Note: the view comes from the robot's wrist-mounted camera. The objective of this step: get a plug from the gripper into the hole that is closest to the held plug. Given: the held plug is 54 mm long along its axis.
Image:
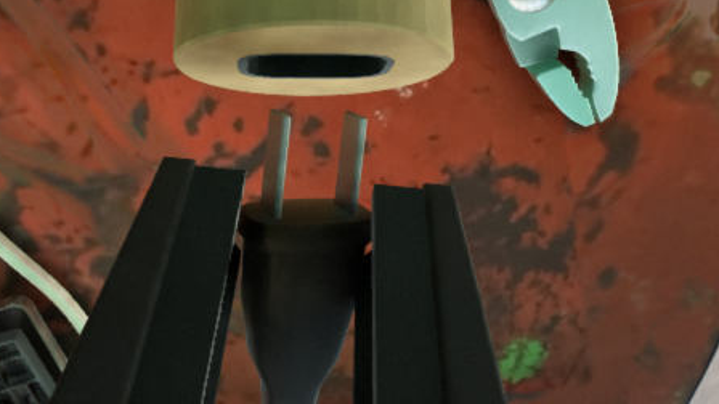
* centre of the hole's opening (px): (316, 66)
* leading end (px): (319, 112)
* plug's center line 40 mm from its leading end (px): (293, 352)
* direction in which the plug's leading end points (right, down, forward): [0.11, -0.99, -0.07]
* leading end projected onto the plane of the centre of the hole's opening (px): (318, 54)
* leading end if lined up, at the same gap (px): (316, 121)

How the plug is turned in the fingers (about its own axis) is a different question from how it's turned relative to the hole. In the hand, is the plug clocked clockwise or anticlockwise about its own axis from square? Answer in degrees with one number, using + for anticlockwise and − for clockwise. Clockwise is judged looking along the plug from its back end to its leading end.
-23

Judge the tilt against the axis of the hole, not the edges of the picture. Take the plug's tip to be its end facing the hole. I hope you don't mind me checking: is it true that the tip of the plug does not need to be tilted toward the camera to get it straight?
Yes

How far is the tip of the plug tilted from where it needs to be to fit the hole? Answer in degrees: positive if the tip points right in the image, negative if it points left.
+7°

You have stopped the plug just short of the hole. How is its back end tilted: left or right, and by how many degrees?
Left, 7°

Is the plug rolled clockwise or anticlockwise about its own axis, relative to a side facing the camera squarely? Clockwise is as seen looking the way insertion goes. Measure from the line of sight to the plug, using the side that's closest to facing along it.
clockwise

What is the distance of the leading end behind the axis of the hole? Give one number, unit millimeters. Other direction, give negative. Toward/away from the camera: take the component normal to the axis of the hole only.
-8.1

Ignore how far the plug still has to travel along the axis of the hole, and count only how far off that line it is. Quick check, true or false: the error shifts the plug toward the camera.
True
